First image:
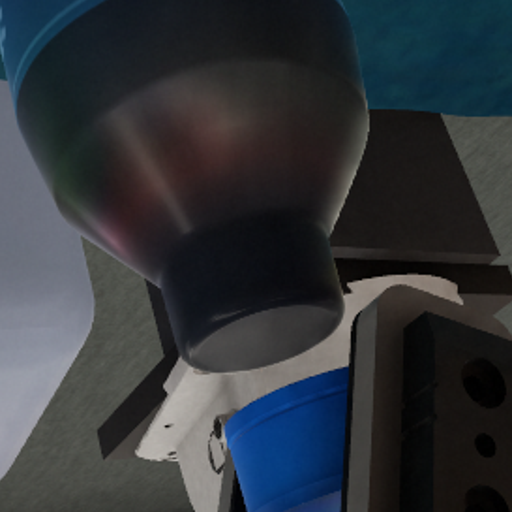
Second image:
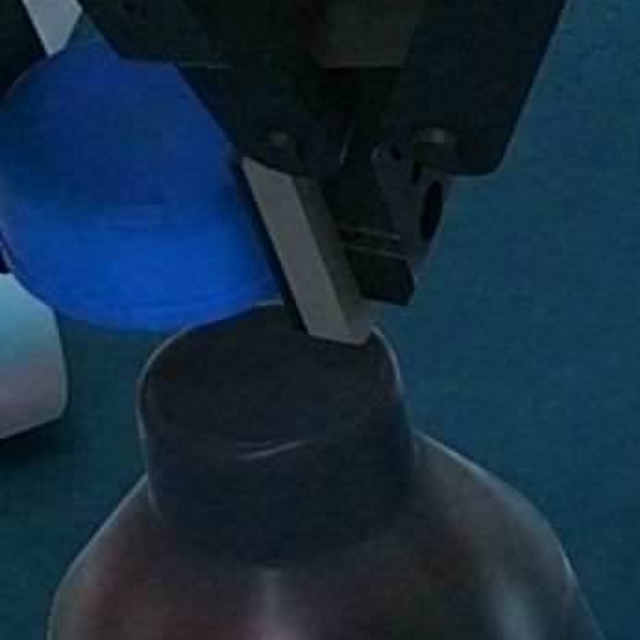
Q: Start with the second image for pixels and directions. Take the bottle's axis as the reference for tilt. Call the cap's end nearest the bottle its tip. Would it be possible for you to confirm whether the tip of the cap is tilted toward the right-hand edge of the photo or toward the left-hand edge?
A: It is tilted toward the left-hand edge.
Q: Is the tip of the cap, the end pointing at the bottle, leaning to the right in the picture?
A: No
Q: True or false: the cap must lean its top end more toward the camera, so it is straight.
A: False
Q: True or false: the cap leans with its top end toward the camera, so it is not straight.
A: True
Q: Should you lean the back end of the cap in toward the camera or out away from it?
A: away
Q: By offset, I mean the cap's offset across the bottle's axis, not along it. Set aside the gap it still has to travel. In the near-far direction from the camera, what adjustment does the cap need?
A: Move it nearer the camera.
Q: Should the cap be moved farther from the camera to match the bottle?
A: No
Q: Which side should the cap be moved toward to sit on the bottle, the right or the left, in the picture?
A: right
